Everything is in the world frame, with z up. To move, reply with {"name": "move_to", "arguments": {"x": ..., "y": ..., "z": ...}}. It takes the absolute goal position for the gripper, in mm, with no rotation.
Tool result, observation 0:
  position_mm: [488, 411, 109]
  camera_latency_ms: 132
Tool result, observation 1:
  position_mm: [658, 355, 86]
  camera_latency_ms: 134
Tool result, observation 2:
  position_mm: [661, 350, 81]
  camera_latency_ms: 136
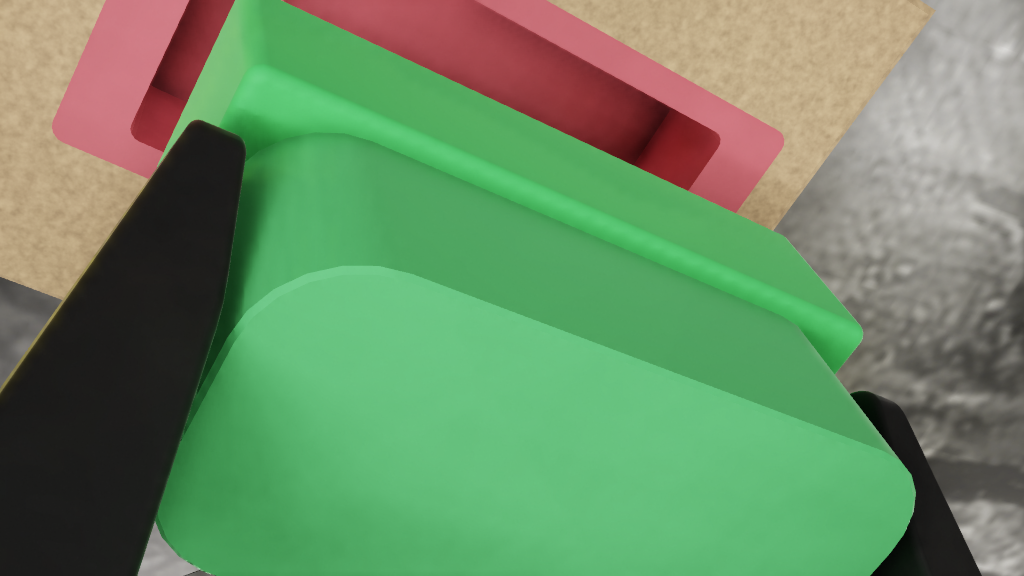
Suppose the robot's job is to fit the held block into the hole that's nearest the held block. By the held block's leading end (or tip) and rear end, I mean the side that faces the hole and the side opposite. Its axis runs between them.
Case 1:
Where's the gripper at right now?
[661, 350, 81]
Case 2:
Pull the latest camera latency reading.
136 ms
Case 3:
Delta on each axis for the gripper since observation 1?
[3, -5, -5]
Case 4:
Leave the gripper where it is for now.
{"name": "move_to", "arguments": {"x": 661, "y": 350, "z": 81}}
